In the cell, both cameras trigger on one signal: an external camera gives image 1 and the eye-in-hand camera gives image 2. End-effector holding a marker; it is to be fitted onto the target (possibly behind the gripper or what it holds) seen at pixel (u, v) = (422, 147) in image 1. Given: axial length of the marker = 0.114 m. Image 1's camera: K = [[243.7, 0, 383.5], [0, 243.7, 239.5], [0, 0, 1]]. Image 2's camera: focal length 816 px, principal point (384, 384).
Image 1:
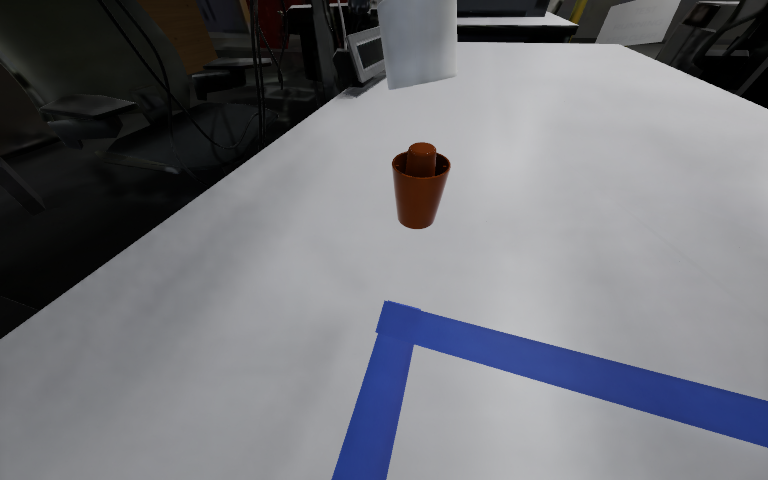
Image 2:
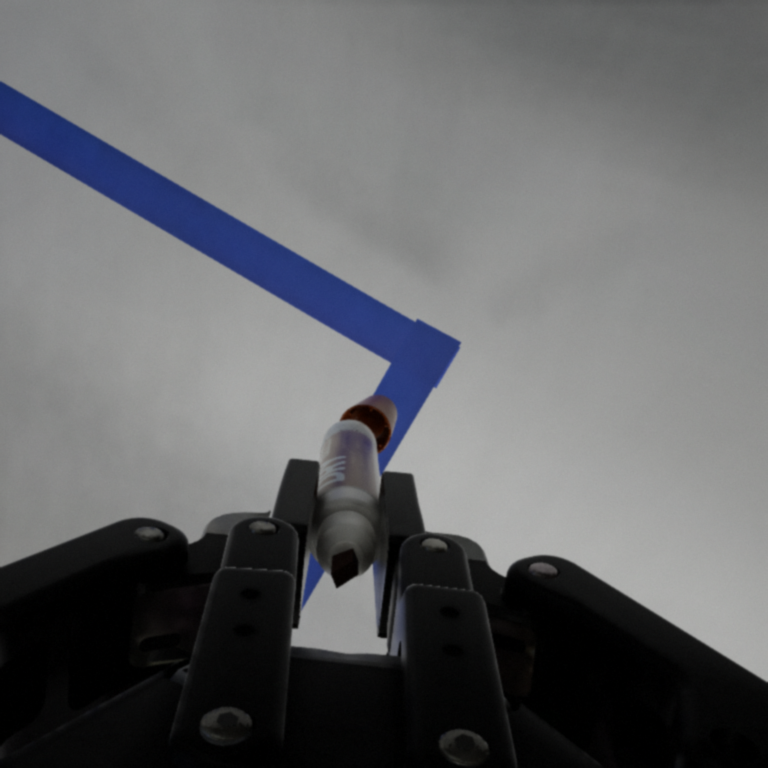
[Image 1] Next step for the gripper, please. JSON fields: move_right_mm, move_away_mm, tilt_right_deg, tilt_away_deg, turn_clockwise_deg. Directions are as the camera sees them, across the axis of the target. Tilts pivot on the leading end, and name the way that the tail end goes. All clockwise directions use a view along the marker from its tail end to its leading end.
{"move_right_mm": 1.7, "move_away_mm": 0.2, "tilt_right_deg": 10, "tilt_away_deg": -11, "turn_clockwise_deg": 0}
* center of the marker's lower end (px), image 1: (421, 83)
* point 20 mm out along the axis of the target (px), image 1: (429, 70)
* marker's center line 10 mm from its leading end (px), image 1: (418, 34)
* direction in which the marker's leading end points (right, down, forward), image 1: [0.17, 0.83, 0.54]
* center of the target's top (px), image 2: (360, 435)
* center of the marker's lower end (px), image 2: (349, 446)
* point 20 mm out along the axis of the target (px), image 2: (346, 453)
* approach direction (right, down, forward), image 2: [0.21, -0.24, 0.95]
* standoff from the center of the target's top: 1.72 cm
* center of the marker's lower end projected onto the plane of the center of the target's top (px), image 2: (361, 430)
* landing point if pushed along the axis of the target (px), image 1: (417, 147)
